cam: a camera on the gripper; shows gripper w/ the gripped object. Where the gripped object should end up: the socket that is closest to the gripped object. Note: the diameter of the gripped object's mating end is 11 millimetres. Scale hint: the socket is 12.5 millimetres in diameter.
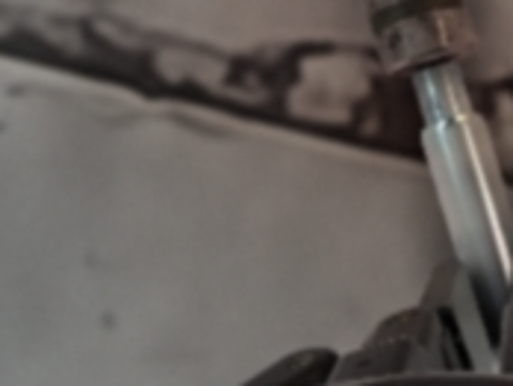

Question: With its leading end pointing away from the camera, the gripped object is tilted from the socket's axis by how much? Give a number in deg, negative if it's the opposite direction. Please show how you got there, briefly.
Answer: If it were straight, the gripped object would be seen about 82° from end-on
It's seen about 78° from end-on
Its back end leans 82 - 78 = 4° toward the camera, so its leading end points away from the camera
Final answer: 4
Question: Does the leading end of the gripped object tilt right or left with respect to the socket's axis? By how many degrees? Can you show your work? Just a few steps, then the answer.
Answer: Leading end at [435, 72]
50 mm back along its center line: [499, 281]
If it were straight, that would be at [502, 279]
The difference has a component of 3.2 px left
At about 4.27 px/mm, that's 3.2 / 4.27 = 0.7 mm
Its back end leans asin(0.7 / 50) = 1° that way, so its leading end points right
Final answer: right, 1°
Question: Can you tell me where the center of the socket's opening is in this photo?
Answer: [433, 63]
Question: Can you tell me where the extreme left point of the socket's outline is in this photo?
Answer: [406, 71]
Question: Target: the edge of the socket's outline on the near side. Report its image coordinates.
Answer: [431, 58]
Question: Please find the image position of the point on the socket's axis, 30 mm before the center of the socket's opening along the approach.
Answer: [474, 191]
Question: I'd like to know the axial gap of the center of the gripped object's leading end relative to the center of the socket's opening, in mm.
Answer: 1.7 mm
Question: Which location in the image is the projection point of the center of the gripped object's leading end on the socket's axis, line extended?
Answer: [435, 70]
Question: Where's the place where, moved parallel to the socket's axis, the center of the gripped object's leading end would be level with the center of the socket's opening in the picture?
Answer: [433, 64]
